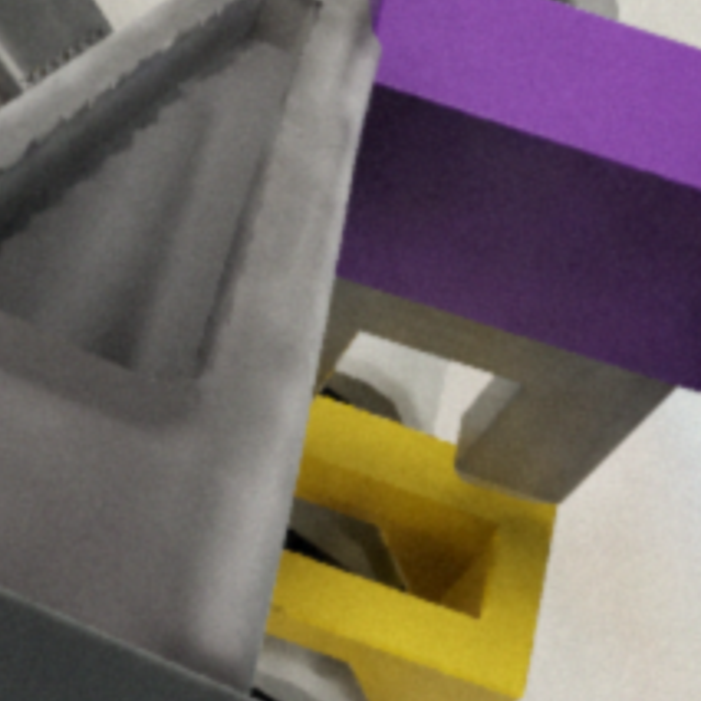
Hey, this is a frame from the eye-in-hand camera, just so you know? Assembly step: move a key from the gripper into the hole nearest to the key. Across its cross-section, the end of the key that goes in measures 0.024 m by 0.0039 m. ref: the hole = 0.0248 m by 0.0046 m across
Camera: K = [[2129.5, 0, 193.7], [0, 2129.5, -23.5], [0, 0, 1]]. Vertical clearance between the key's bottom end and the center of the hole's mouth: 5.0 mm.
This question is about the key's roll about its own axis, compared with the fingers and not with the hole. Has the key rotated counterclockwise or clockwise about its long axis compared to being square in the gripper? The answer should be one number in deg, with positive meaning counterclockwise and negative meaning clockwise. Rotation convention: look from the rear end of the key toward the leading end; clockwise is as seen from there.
7

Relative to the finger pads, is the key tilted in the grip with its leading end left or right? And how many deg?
0°

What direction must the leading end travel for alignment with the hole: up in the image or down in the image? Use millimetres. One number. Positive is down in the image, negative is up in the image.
2.7

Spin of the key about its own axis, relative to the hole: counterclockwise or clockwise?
counterclockwise

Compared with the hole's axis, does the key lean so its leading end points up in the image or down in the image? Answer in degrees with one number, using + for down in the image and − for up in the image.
-1
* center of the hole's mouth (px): (307,505)
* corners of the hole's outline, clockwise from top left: (138,395), (499,526), (481,618), (109,484)
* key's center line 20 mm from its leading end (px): (469,299)
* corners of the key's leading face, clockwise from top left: (200,364), (540,472), (534,511), (190,402)
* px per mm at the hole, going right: 15.3
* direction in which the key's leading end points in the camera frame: [-0.21, 0.55, 0.80]
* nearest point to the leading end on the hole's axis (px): (328,475)
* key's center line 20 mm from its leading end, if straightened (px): (470,293)
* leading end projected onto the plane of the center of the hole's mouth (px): (345,468)
